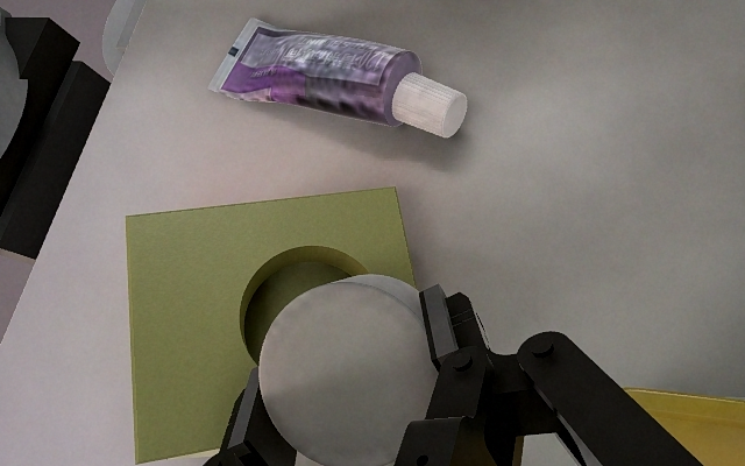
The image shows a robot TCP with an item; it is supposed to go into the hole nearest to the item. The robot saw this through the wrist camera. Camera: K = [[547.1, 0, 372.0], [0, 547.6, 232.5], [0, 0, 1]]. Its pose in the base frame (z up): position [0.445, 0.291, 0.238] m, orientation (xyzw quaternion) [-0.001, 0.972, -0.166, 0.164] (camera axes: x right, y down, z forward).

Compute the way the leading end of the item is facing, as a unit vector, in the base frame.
[0.12, -0.32, -0.94]

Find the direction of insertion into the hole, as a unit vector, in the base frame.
[0.45, 0.03, -0.89]

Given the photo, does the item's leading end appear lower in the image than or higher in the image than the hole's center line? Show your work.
Leading end at (372, 350), hole at (313, 314)
Gap along the axis ≈ 13.0 mm
Pushed straight in, it lands at (367, 355)
Its miss has a component of 40.1 px toward the bottom of the picture
Scale that way ≈ 2.67 px/mm
Offset = 40.1 / 2.67 = 15.0 mm
Answer: lower

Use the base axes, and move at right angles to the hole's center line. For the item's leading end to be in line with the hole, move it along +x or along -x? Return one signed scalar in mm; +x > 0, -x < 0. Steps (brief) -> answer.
Move right ≈ -20.8 mm, along [-0.89, -0.05, -0.45]
Move toward the bottom of the picture ≈ -15.0 mm, along [-0.06, 1.00, 0.00]
x: -20.8 × -0.89 + -15.0 × -0.06 = 19.4 mm
Answer: 19.4

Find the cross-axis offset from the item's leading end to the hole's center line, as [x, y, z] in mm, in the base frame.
[19.5, -13.8, 9.4]

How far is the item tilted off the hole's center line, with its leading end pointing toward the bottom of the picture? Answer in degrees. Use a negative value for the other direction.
-19

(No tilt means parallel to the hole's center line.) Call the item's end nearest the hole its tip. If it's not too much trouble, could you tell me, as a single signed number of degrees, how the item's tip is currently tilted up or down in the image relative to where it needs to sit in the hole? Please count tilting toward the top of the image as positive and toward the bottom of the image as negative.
+19°

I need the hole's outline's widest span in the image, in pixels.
146 px

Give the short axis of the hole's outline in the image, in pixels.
143 px

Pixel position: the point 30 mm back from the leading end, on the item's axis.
(352, 371)

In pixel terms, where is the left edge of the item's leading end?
(299, 344)

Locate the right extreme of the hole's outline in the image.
(384, 316)

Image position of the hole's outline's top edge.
(315, 245)

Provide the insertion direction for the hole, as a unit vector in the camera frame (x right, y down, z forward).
[-0.14, 0.34, 0.93]

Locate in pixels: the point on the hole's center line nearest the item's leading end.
(314, 306)

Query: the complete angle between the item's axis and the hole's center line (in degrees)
28 degrees
